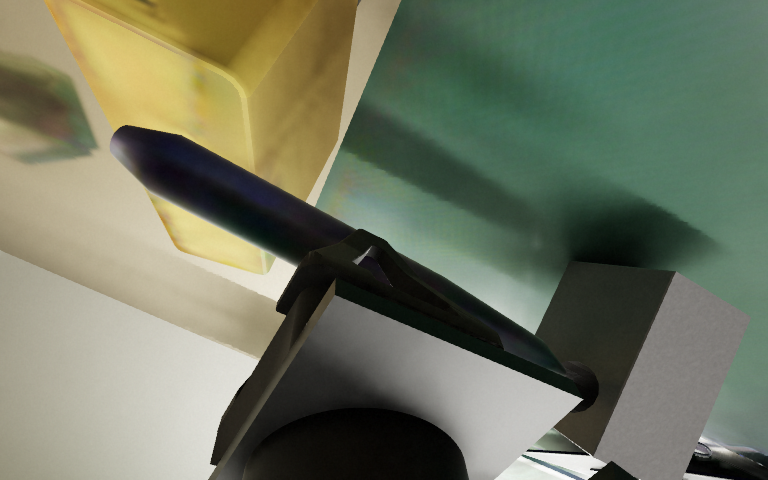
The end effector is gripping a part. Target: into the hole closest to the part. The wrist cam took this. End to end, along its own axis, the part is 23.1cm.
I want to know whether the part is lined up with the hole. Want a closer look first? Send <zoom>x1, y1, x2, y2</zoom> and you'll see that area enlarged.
<zoom>470, 290, 630, 450</zoom>
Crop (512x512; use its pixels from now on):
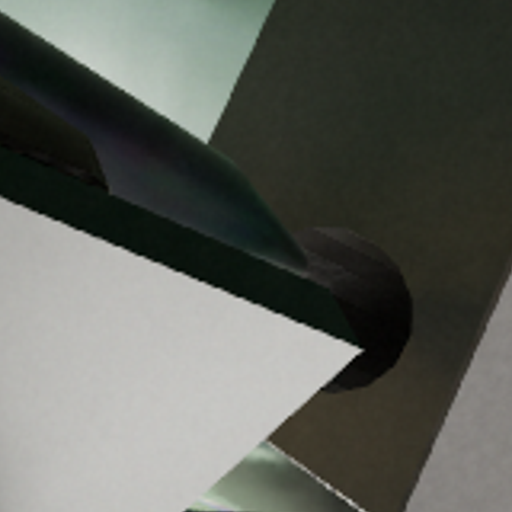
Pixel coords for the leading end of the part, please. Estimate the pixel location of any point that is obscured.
[291, 260]
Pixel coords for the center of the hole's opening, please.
[321, 306]
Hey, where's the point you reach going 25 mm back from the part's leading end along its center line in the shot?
[165, 194]
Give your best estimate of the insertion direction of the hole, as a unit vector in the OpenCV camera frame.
[0.86, 0.46, 0.20]
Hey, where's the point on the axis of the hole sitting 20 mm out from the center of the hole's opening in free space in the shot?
[221, 255]
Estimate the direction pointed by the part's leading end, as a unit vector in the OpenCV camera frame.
[0.87, 0.47, 0.18]
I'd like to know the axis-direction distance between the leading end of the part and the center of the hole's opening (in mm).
7 mm
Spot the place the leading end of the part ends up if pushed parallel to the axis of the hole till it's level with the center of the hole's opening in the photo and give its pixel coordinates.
[324, 277]
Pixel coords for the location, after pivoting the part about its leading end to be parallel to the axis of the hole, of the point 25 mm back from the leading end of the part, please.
[166, 196]
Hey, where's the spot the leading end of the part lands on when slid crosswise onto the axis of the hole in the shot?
[288, 289]
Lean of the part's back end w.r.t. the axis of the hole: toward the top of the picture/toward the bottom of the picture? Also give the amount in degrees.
0 degrees
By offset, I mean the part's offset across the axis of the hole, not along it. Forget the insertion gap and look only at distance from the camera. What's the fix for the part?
Move it toward the camera.
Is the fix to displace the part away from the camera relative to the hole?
No
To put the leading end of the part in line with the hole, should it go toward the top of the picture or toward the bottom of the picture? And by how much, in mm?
down, 4 mm
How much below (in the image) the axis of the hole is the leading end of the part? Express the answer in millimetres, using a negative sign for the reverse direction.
-4
